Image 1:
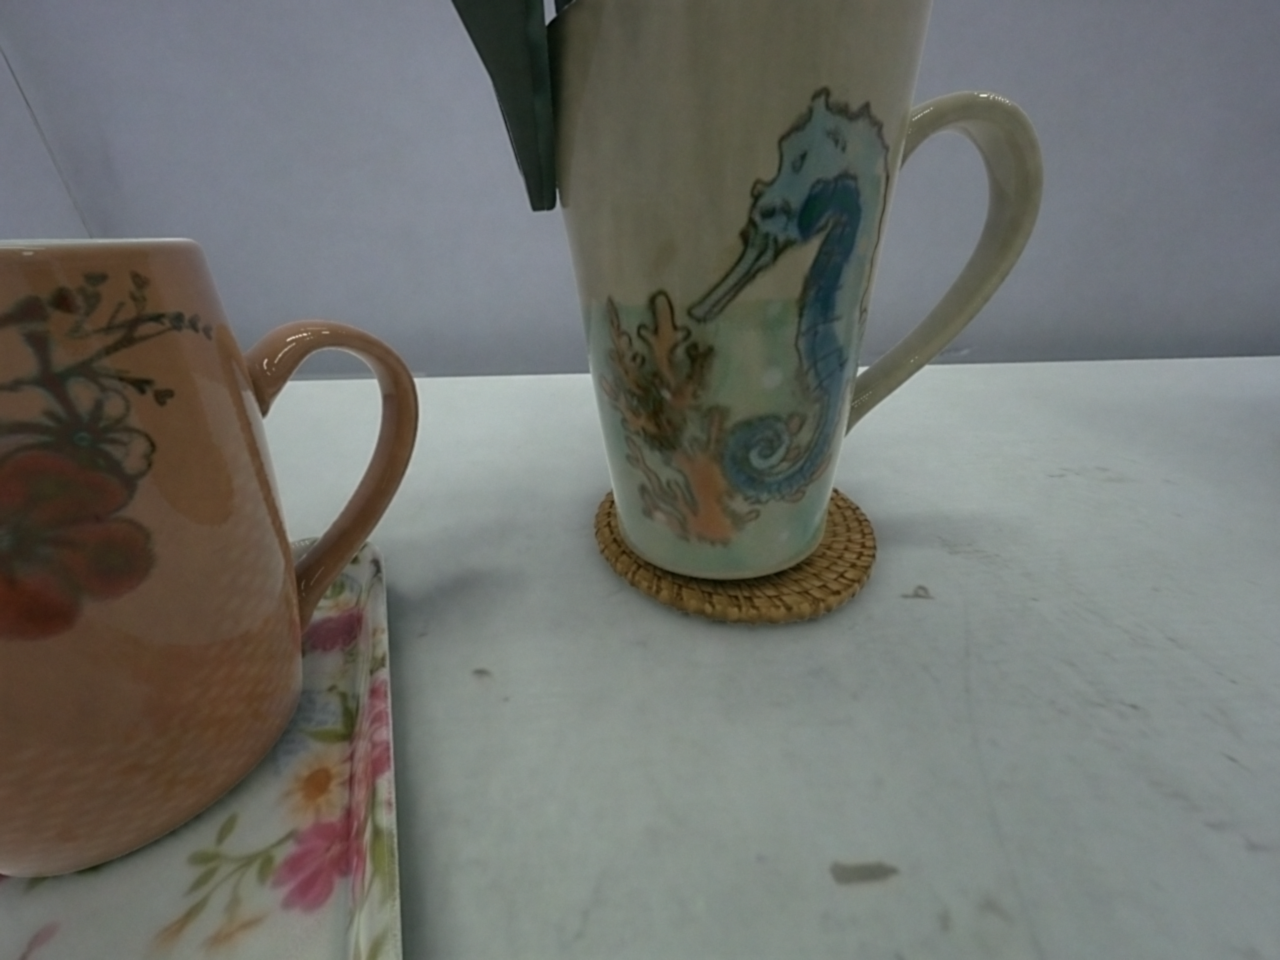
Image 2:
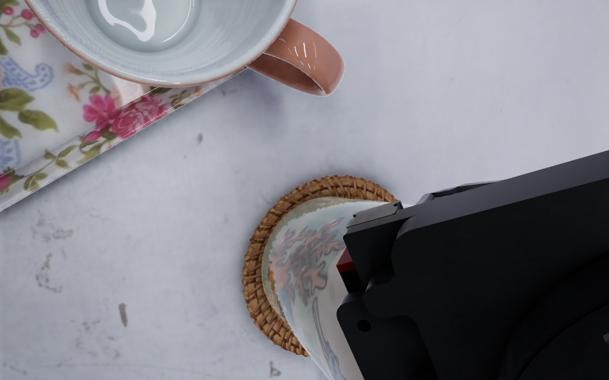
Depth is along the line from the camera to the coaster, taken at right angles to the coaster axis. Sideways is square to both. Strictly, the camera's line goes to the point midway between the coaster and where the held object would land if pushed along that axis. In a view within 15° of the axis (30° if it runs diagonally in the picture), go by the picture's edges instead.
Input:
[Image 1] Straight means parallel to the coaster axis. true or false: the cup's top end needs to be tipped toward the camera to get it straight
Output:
true
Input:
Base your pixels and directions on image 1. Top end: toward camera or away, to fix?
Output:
toward
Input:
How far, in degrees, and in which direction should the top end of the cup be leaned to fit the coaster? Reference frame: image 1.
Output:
4° to the right
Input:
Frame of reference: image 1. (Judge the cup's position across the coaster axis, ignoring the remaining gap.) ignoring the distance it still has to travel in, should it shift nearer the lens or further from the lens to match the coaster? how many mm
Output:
further from the lens, 10 mm
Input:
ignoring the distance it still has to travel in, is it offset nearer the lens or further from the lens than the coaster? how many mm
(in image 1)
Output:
nearer the lens, 10 mm
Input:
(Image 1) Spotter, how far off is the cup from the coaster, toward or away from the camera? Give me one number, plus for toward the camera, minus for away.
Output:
+10 mm
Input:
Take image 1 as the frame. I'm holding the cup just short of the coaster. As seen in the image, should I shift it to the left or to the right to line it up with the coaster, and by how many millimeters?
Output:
To the right, 6 mm
